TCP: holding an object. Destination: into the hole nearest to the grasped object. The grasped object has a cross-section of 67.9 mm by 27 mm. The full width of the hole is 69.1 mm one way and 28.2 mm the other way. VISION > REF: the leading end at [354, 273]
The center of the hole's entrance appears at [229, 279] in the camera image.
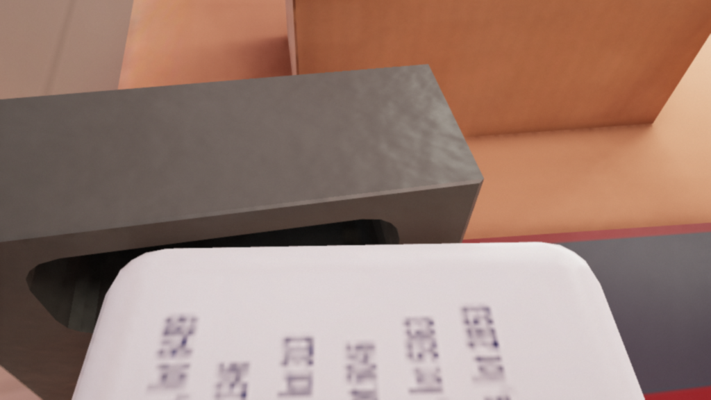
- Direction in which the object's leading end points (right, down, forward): [-0.03, -0.77, 0.64]
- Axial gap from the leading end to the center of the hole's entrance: 15.1 mm
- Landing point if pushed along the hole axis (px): [337, 201]
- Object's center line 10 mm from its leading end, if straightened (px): [367, 331]

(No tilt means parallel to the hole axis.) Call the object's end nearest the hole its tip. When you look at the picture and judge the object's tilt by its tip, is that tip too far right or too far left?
The tip is too far right.

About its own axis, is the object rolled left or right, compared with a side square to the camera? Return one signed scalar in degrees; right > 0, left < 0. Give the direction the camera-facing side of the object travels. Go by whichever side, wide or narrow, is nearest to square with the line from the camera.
1

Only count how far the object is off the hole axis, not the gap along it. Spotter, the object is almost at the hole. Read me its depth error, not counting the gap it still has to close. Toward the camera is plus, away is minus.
+20.0 mm

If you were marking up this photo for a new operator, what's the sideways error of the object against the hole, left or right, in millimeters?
Right, 21.6 mm

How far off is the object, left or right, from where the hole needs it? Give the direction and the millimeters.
21.6 mm right

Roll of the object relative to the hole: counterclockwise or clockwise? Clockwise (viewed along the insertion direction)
Counterclockwise

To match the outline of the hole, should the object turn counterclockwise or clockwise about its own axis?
Clockwise
